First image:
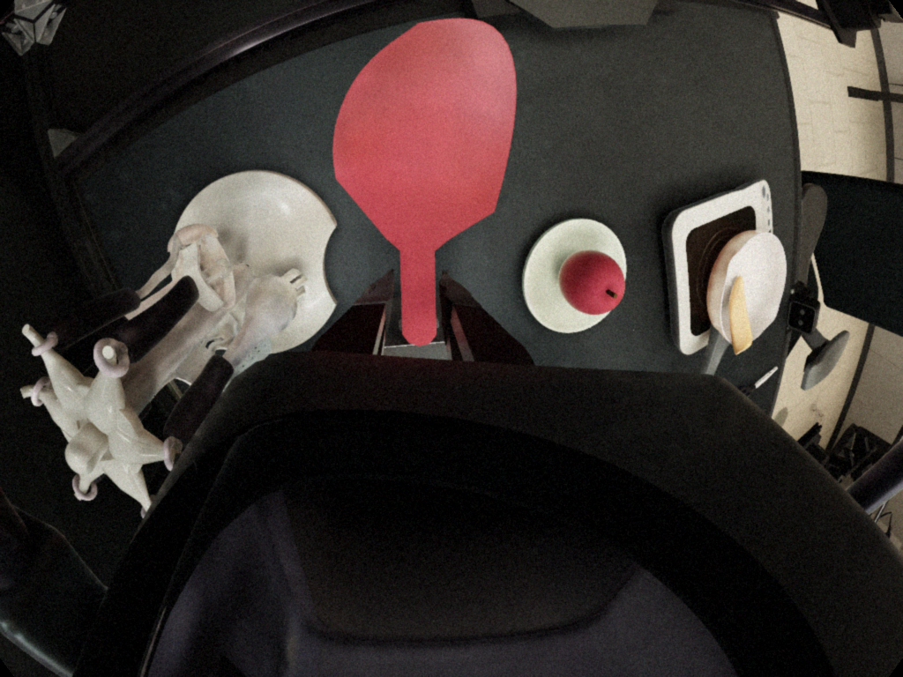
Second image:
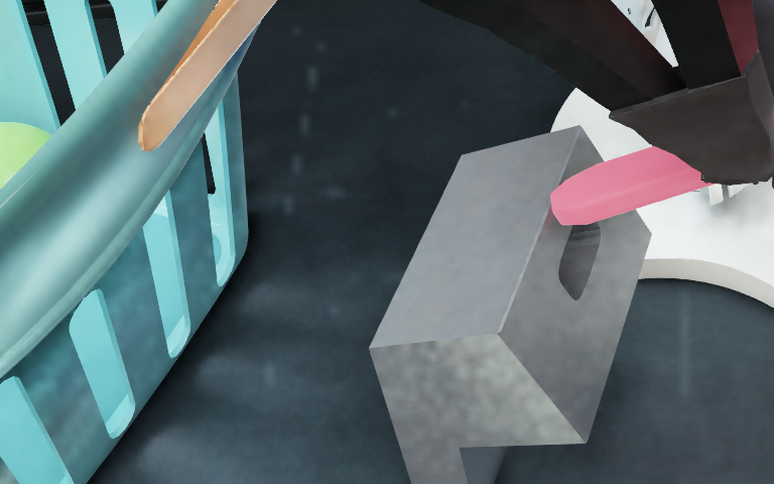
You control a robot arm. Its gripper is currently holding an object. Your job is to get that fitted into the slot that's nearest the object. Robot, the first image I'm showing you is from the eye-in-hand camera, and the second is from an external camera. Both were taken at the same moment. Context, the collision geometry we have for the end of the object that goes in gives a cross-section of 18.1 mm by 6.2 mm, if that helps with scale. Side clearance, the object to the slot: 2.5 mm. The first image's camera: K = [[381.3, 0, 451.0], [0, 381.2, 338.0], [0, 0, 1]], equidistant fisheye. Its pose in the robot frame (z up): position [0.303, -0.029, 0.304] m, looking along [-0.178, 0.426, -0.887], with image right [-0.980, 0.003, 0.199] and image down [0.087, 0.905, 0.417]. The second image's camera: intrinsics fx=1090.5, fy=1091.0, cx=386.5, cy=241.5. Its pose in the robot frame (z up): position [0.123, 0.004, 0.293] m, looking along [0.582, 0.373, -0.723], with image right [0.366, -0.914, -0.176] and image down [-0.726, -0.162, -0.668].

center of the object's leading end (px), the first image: [418, 341]
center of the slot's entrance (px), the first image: [418, 323]
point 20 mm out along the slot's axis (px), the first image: [419, 298]
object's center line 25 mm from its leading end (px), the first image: [420, 312]
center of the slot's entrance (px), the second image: [580, 253]
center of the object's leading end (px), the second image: [558, 202]
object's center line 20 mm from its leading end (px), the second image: [635, 181]
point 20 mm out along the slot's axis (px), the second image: [659, 240]
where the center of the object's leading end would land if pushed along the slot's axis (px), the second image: [552, 203]
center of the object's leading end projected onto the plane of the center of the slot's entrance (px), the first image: [418, 343]

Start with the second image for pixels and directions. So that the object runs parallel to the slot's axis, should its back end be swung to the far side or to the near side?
far side

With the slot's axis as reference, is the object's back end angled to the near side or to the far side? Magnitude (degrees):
3 degrees to the near side

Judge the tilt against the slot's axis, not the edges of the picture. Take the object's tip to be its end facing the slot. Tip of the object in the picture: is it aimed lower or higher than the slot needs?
lower

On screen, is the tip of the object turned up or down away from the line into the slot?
down

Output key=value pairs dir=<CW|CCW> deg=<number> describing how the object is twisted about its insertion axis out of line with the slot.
dir=CW deg=9

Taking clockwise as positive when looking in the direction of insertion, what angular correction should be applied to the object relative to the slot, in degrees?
-9°

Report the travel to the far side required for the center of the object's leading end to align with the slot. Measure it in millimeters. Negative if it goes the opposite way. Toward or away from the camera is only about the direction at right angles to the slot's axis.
7.8
